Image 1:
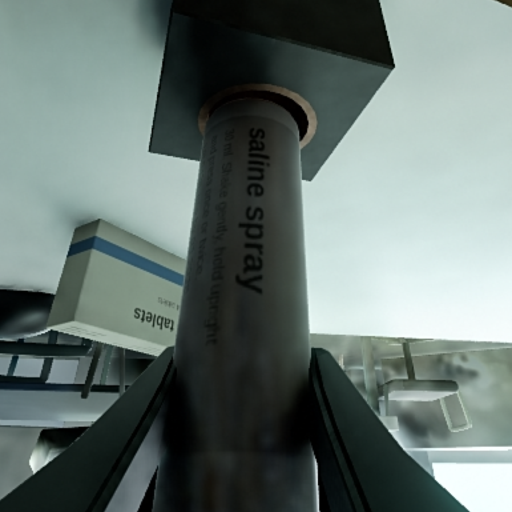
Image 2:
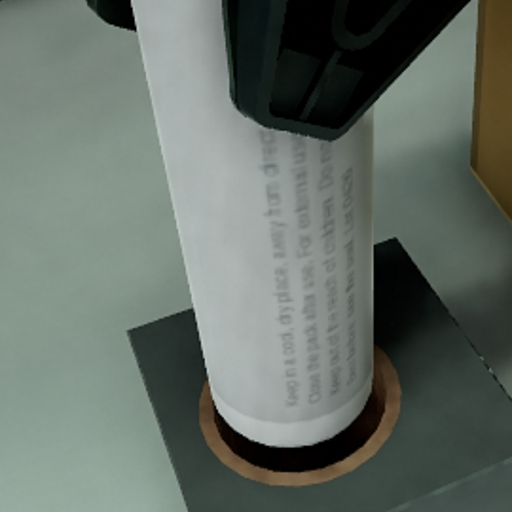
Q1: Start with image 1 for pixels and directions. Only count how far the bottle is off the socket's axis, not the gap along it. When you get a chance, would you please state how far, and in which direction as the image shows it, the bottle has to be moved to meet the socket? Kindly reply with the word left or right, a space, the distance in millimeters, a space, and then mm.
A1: right 2 mm
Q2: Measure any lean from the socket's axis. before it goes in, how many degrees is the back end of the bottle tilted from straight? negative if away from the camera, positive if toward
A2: +4°
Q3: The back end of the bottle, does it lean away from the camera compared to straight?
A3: No
